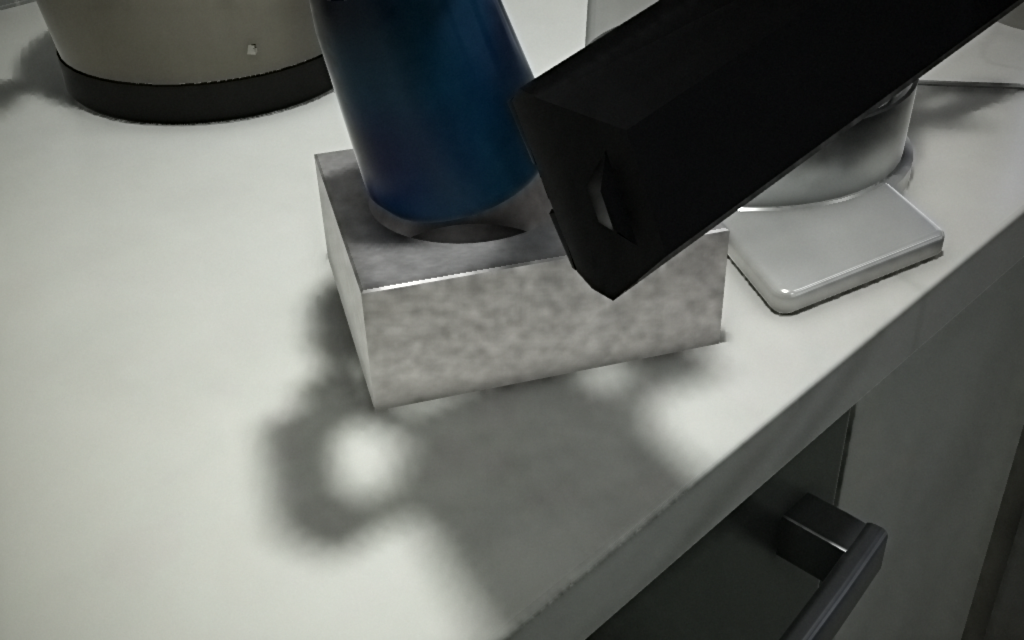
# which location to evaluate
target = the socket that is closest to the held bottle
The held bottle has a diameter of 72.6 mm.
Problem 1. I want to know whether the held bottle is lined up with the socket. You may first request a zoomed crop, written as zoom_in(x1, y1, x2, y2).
zoom_in(280, 0, 700, 420)
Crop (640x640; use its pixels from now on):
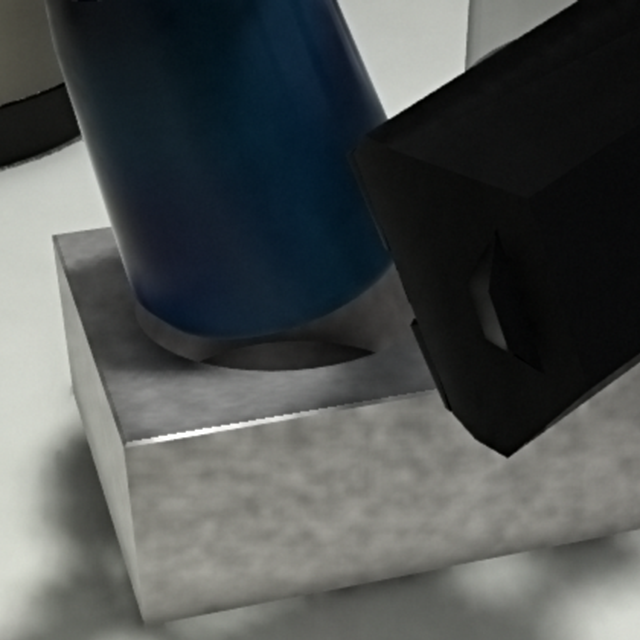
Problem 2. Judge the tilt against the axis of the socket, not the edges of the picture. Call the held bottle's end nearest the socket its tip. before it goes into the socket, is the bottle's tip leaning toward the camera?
no
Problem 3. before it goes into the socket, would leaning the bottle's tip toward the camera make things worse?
no
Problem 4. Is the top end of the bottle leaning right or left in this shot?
Left.
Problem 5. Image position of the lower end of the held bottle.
(279, 252)
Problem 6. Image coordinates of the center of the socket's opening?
(284, 297)
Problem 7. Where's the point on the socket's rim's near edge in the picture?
(288, 371)
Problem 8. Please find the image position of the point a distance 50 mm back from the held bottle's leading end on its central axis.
(211, 71)
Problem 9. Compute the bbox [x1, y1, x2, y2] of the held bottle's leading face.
[147, 172, 415, 341]
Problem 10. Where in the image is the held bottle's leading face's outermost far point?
(271, 182)
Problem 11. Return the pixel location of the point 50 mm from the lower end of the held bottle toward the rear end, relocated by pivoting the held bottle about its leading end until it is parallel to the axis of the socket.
(268, 51)
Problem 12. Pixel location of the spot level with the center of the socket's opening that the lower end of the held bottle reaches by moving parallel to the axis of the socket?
(281, 297)
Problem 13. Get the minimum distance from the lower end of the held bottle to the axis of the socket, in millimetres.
1 mm
